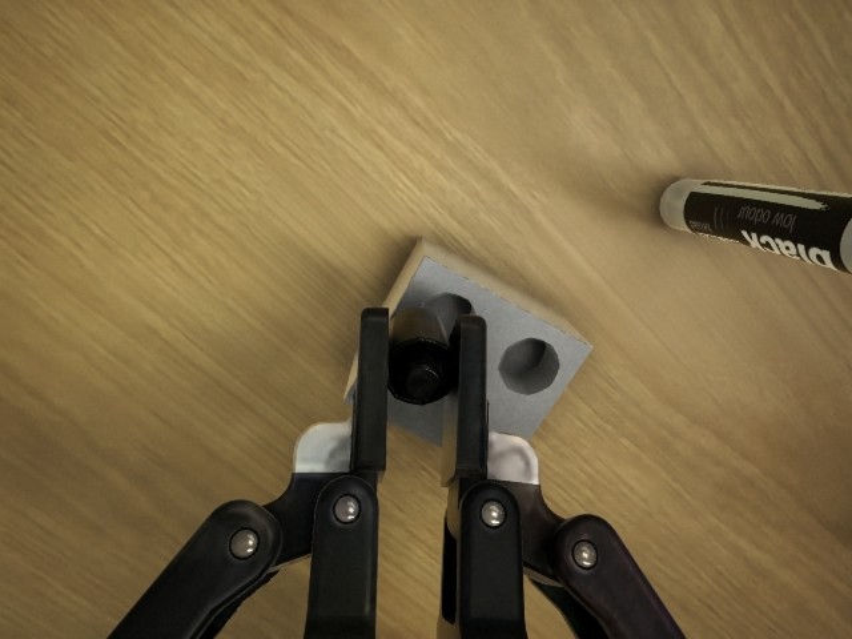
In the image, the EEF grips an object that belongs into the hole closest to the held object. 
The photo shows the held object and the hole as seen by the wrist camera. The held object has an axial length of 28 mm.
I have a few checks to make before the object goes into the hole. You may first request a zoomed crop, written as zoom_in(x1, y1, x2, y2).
zoom_in(270, 180, 510, 420)
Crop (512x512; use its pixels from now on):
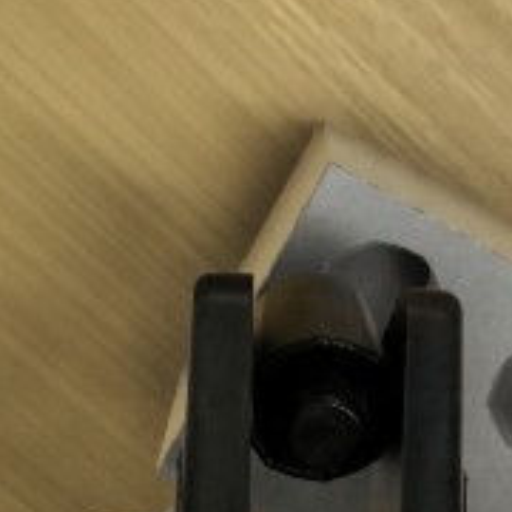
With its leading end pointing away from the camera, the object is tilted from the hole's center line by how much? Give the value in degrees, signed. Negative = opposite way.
-5
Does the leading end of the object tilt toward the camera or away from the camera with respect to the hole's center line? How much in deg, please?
toward, 5°
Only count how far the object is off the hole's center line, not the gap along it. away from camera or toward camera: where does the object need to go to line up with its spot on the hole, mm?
away from camera, 2.3 mm
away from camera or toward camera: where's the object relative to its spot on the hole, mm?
toward camera, 2.3 mm
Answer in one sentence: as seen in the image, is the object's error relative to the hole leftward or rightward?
Its error is leftward.
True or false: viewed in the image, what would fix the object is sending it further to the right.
True
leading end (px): (310, 329)
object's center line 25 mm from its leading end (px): (322, 423)
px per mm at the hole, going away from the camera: 6.7
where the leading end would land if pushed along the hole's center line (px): (309, 301)
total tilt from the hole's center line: 6°
